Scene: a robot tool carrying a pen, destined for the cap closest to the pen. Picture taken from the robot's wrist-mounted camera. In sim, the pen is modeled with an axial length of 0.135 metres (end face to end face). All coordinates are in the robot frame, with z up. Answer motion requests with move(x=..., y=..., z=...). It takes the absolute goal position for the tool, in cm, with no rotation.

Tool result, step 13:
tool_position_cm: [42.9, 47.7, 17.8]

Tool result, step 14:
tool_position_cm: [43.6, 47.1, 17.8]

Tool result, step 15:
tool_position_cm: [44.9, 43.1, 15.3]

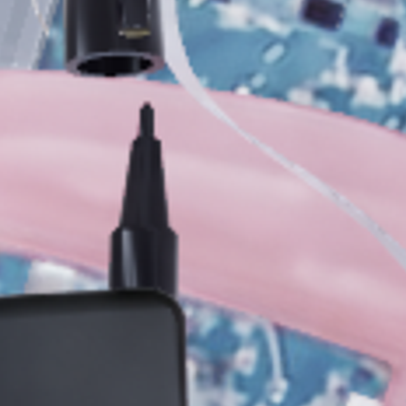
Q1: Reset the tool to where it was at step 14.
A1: move(x=43.6, y=47.1, z=17.8)
